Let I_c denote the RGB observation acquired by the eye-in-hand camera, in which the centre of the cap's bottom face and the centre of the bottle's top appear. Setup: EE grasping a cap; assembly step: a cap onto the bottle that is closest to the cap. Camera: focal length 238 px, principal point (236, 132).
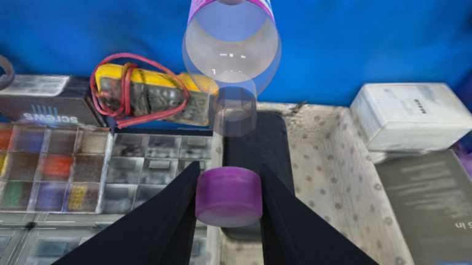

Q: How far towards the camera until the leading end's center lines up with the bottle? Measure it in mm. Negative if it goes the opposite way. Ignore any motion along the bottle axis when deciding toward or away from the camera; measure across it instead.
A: 14
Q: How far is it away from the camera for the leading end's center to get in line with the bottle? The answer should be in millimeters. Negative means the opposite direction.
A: -14
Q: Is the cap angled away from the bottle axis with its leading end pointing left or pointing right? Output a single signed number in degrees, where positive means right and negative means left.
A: 0.3
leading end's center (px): (229, 182)
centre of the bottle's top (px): (232, 122)
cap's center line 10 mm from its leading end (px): (229, 202)
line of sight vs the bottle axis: 50.8°
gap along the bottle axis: 24 mm
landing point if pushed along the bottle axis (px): (229, 139)
